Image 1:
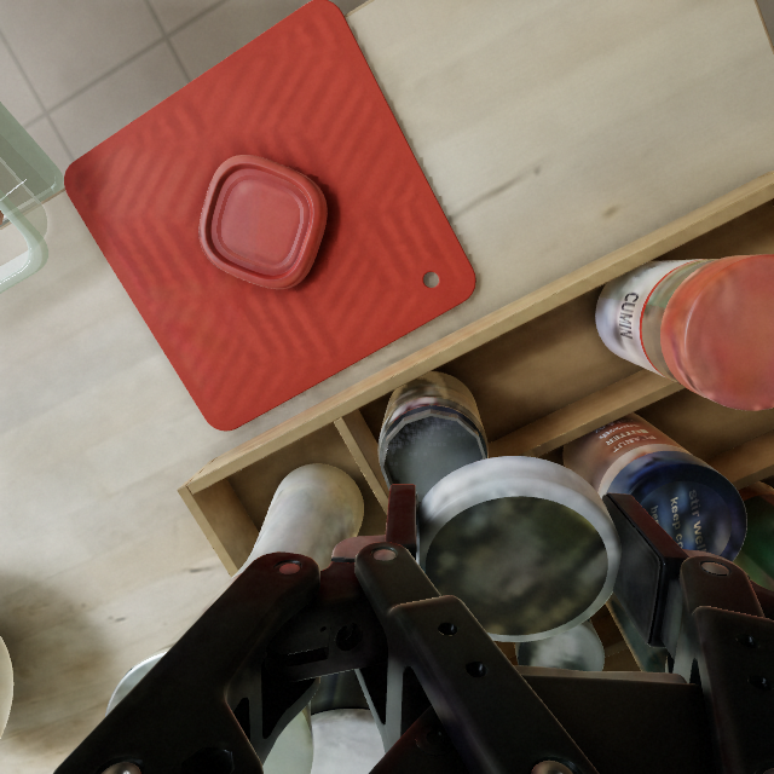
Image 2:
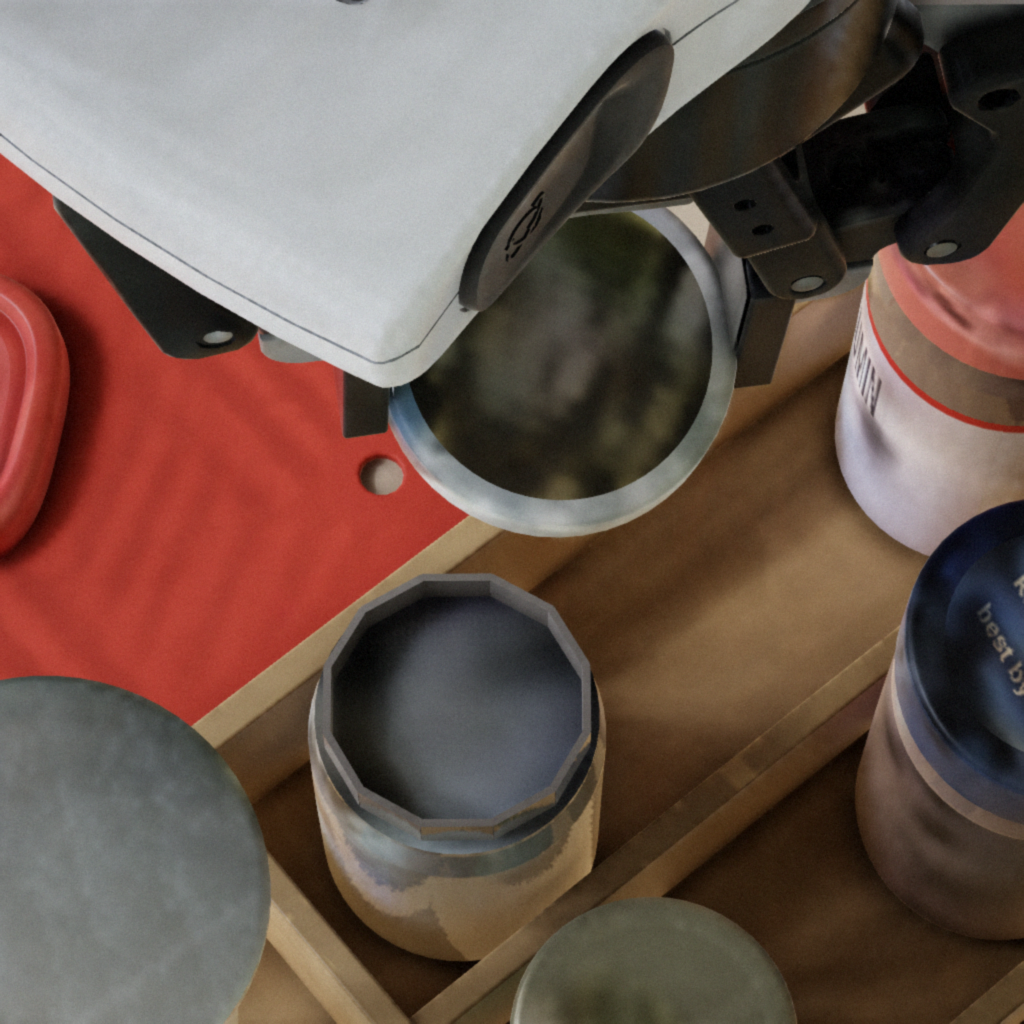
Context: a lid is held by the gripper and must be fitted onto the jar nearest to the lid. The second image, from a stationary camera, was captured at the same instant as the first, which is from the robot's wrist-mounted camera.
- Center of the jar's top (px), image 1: (433, 464)
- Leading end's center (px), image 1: (508, 539)
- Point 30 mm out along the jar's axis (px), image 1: (434, 489)
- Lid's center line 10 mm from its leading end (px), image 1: (513, 564)
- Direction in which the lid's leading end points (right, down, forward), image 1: [0.07, -0.43, 0.90]
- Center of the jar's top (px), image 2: (456, 698)
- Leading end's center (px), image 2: (552, 360)
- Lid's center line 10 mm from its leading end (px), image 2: (556, 347)
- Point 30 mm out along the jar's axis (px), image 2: (453, 639)
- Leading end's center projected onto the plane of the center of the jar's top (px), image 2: (547, 601)
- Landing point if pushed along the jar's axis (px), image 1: (477, 434)
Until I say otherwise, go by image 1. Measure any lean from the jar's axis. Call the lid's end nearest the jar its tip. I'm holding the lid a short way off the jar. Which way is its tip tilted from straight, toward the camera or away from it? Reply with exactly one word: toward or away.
toward
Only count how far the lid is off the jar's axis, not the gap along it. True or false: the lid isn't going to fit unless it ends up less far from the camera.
False
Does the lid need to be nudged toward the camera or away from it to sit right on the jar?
Away from it
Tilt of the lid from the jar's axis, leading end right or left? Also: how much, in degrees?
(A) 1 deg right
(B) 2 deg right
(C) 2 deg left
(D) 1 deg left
B
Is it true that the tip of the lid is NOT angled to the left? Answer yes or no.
yes
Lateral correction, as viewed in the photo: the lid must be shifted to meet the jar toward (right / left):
Left
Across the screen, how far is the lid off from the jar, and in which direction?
21.7 mm to the right
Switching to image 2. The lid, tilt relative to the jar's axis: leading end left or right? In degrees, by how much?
Left, 3 deg
